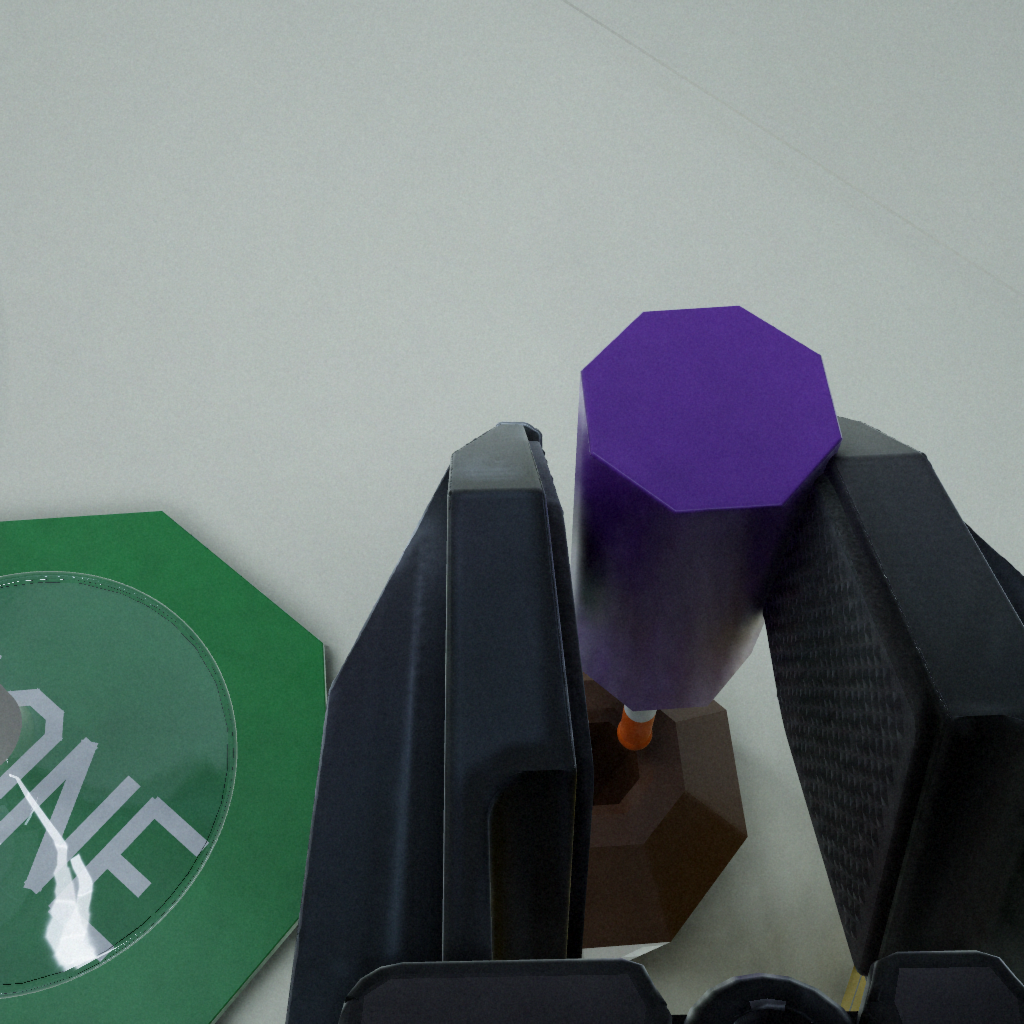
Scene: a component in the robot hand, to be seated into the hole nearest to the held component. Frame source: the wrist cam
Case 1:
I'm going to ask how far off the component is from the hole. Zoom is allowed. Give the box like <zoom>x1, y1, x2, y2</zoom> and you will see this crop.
<zoom>460, 620, 710, 870</zoom>
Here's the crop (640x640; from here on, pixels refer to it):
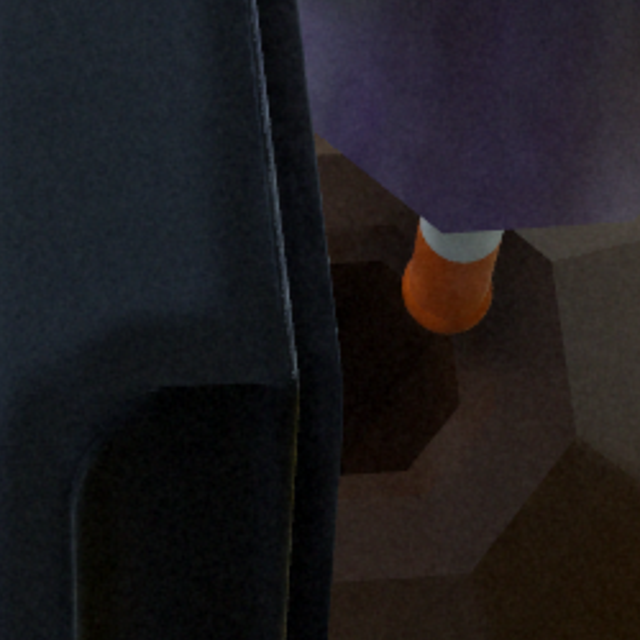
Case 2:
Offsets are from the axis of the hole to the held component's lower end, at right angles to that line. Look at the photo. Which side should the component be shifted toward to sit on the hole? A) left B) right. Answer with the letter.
A
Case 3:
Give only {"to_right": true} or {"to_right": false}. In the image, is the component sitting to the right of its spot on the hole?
{"to_right": true}
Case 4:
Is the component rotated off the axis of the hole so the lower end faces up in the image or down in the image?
down
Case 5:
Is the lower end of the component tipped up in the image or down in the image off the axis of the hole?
down
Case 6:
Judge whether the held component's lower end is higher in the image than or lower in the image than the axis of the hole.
higher
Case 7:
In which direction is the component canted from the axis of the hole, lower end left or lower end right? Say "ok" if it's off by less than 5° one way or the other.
right
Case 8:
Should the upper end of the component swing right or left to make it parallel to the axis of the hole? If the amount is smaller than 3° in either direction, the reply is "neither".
right
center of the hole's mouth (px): [355, 359]
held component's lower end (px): [443, 302]
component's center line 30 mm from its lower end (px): [494, 76]
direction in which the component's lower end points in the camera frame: [0.02, 0.50, 0.87]
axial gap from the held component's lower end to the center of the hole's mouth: 1 mm
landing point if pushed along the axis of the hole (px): [439, 309]
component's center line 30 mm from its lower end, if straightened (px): [571, 117]
